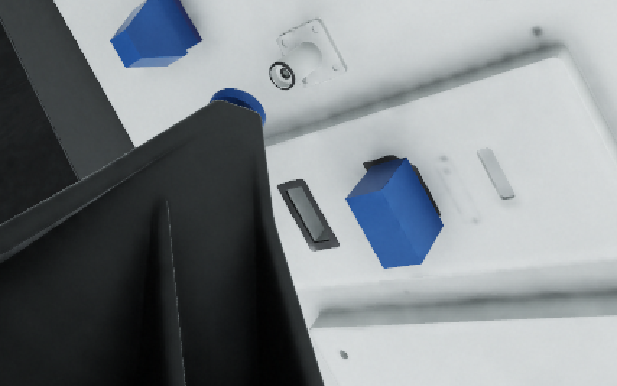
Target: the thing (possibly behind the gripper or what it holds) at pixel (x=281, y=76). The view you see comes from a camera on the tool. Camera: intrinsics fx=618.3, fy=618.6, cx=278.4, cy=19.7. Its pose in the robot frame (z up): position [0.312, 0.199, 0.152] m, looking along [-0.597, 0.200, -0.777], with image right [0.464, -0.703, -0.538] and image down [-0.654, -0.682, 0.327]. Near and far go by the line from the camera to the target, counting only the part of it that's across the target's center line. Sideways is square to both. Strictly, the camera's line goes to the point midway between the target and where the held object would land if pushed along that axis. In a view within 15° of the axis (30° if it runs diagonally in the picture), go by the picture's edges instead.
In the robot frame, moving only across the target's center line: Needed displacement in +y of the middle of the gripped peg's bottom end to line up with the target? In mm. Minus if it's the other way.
0.4
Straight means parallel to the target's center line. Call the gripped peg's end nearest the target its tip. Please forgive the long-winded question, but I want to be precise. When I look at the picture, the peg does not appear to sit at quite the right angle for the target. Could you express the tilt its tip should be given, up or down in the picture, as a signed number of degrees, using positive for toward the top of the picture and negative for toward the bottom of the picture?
-18°
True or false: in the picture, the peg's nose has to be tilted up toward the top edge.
False
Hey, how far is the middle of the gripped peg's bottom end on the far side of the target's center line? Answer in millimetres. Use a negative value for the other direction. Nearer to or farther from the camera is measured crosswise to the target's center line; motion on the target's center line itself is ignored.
-0.2
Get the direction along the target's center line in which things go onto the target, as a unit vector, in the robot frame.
[0.00, 0.00, -1.00]
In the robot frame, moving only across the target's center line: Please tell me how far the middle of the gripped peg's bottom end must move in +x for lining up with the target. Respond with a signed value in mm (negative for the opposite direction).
-0.1
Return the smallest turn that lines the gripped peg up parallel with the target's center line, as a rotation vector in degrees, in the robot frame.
[-18, 1, 0]
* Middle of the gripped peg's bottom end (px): [238, 110]
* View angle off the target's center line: 42°
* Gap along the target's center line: 20.2 mm
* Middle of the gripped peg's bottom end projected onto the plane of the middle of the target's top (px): [282, 77]
